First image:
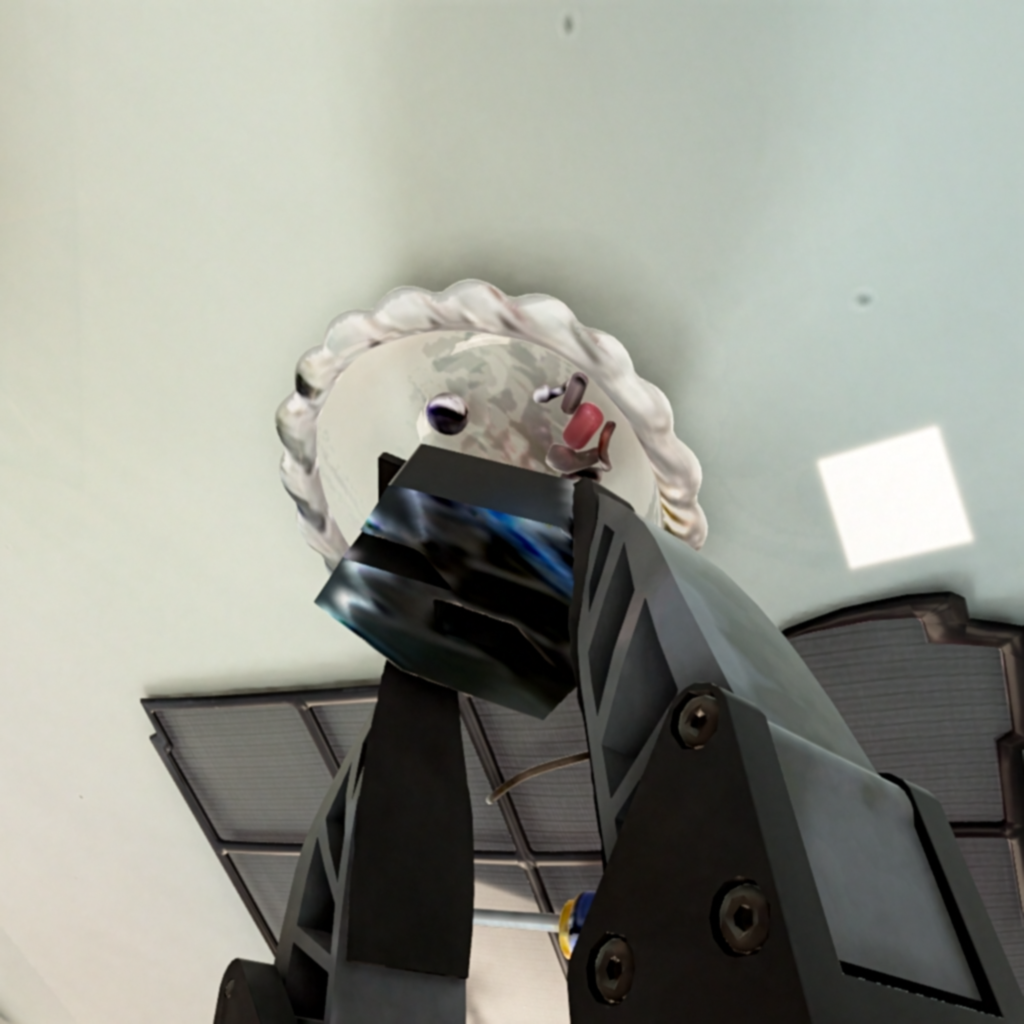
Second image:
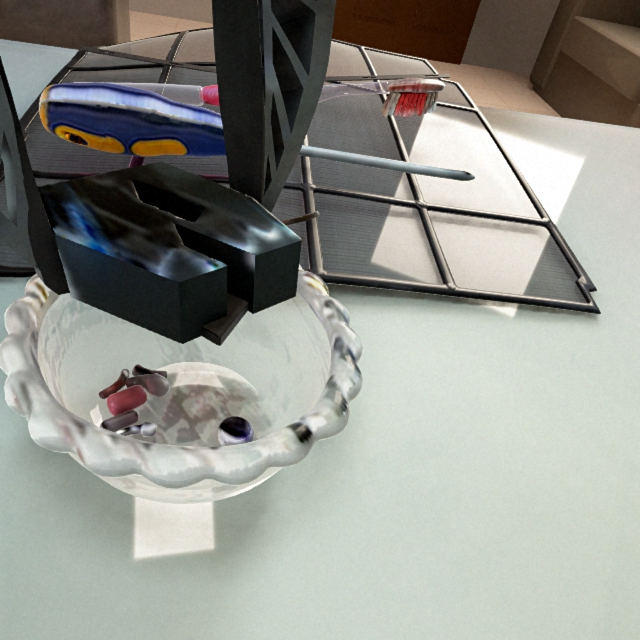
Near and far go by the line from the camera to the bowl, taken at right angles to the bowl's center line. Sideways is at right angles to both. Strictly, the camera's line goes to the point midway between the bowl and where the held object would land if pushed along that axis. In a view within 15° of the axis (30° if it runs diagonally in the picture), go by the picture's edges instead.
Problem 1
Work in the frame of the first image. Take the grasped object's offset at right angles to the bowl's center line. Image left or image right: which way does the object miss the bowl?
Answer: Image right
